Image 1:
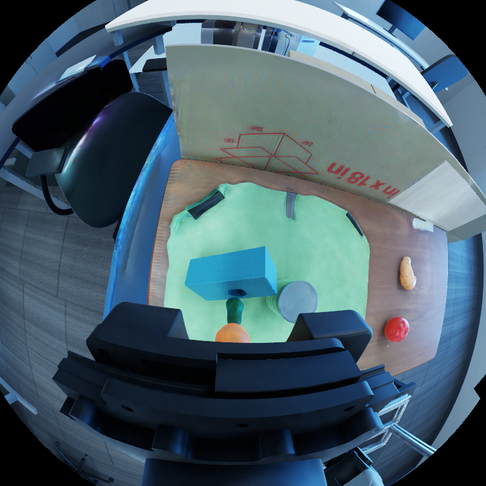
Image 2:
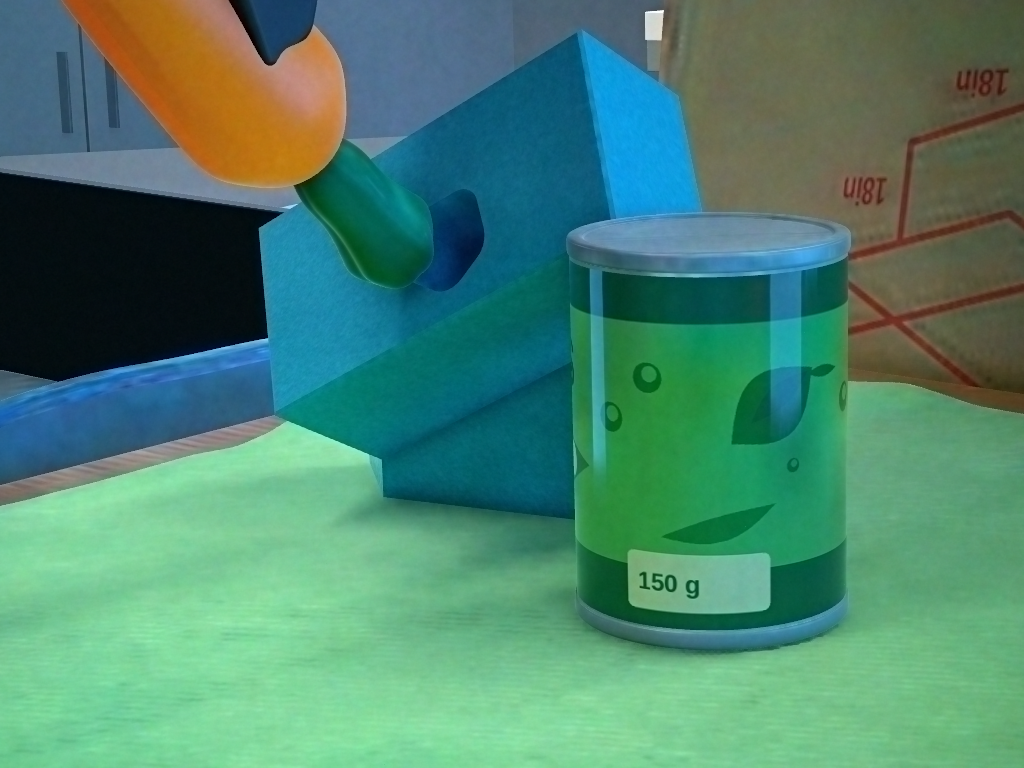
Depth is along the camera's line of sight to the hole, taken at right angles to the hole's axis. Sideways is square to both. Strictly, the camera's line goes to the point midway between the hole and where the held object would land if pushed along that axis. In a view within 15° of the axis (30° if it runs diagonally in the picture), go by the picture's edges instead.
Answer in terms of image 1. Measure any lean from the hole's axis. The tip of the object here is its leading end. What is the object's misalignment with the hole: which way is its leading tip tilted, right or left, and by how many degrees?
Left, 2 degrees
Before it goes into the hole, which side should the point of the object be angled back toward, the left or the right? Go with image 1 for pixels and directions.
It should be angled back toward the right.
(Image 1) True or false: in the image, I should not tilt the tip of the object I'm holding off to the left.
True
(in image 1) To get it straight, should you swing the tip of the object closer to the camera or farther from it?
closer
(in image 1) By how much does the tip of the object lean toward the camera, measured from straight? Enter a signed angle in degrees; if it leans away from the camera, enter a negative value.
-18°
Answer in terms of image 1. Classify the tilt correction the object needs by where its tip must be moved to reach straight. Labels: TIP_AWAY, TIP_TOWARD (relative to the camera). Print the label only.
TIP_TOWARD
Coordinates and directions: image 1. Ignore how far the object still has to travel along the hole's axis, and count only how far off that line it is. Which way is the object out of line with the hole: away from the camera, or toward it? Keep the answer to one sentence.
It is out of line away from the camera.
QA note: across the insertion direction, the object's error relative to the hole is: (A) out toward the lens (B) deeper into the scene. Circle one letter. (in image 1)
B
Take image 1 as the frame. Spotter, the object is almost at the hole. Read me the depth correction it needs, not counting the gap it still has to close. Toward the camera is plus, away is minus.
+6 mm
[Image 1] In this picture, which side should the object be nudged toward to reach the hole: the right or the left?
It should be nudged toward the right.
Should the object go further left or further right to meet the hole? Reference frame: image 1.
right
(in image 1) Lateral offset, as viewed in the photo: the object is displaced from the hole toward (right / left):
Left
